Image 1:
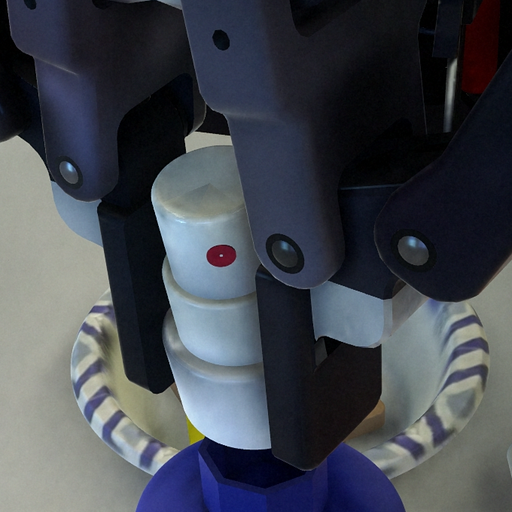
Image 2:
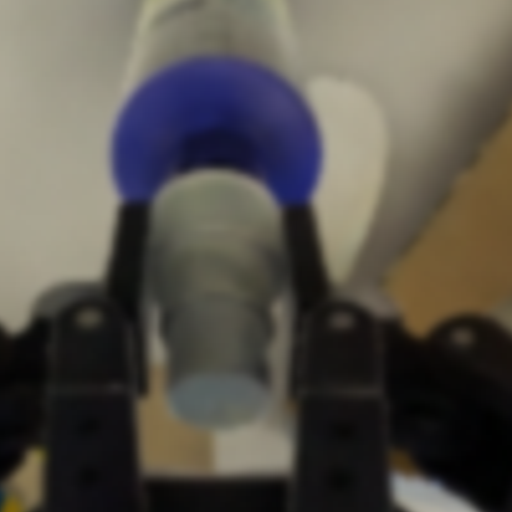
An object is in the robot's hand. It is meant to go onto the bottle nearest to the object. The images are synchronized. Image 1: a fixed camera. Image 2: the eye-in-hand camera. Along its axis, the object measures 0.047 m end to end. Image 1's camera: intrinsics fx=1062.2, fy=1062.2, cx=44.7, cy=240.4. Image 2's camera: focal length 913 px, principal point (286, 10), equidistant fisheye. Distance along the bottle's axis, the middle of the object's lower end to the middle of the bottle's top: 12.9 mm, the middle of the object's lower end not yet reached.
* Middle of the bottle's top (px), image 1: (261, 446)
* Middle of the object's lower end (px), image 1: (260, 386)
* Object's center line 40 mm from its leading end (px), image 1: (216, 212)
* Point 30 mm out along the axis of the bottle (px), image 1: (249, 315)
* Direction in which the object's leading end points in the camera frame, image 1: [0.29, 0.73, 0.62]
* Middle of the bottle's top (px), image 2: (215, 199)
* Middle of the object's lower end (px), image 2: (214, 222)
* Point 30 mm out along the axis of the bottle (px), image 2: (217, 276)
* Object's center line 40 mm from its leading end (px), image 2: (214, 369)
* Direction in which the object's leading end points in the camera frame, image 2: [-0.06, -0.44, 0.89]
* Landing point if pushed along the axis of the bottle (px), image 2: (213, 191)
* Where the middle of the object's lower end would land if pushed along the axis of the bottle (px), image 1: (265, 439)

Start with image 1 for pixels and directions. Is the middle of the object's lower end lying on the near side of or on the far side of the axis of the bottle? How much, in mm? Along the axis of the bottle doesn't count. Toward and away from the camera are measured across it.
Far side, 1.6 mm

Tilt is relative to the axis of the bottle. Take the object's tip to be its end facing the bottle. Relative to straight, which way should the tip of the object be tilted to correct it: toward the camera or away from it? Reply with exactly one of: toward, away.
toward

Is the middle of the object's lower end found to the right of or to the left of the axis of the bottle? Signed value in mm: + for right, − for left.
0.8

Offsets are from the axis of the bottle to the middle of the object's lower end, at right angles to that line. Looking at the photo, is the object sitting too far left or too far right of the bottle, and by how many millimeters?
Too far right, 0.8 mm

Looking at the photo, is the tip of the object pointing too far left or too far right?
It's pointing too far right.
